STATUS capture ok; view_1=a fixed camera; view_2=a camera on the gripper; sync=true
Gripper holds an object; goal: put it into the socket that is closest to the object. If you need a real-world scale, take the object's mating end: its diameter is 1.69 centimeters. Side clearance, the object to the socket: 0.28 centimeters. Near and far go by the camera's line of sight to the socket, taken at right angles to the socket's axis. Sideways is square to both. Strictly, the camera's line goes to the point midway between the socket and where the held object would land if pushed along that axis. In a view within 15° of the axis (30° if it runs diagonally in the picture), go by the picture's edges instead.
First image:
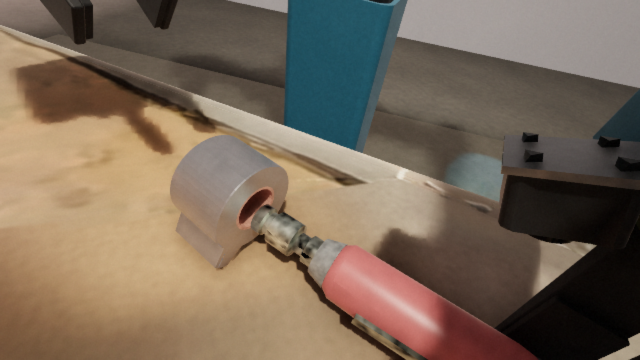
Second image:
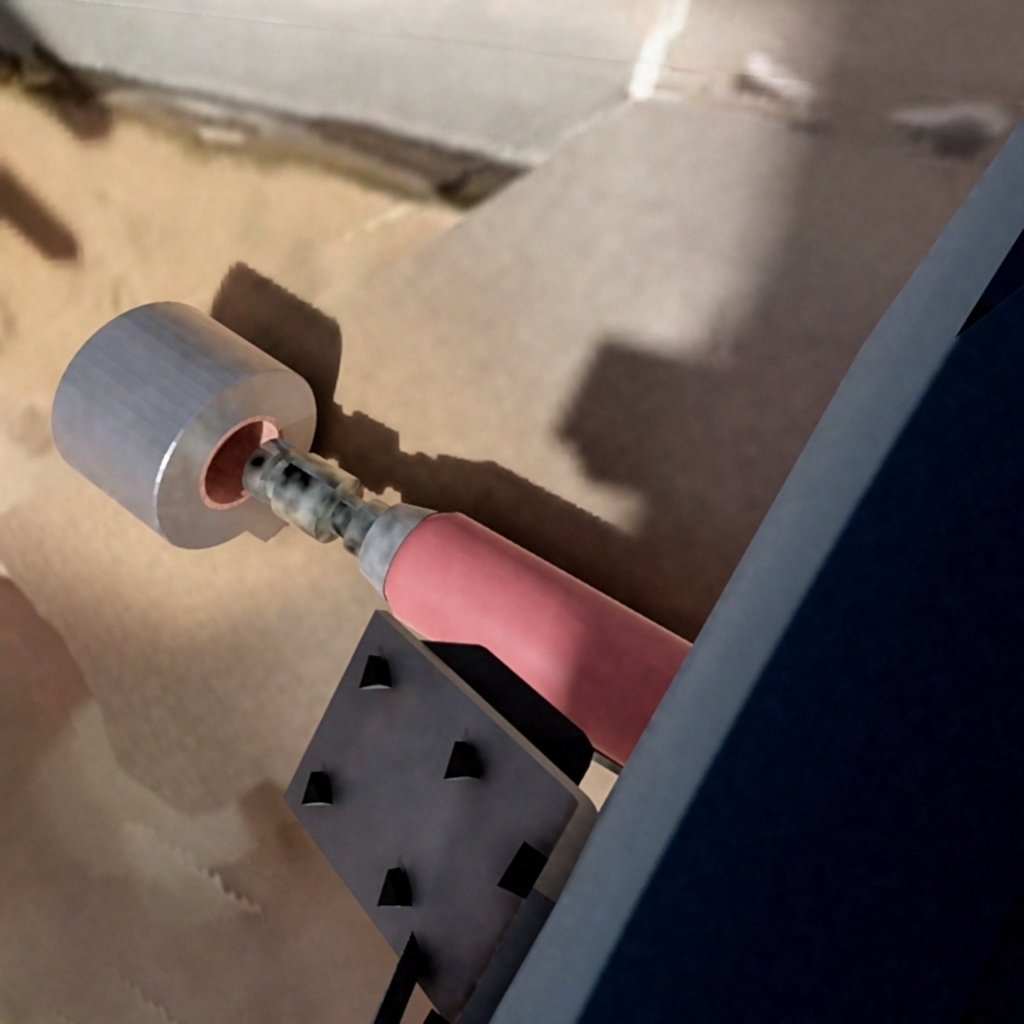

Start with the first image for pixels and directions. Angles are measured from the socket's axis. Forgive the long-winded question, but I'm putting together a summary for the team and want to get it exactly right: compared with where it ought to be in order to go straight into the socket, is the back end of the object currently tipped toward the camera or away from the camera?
Away
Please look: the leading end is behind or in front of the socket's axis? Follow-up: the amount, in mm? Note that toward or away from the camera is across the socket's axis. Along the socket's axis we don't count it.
behind, 4 mm
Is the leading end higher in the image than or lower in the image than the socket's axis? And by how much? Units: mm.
lower, 2 mm
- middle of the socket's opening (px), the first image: [256, 208]
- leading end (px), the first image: [259, 215]
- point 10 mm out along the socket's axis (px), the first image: [270, 219]
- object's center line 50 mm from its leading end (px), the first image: [342, 271]
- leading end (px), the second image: [262, 464]
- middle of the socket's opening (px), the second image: [243, 463]
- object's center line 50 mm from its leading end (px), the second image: [430, 566]
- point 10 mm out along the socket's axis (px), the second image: [274, 485]
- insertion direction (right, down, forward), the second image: [-0.81, -0.52, 0.27]
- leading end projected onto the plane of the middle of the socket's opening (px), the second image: [257, 460]
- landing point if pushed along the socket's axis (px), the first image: [257, 214]
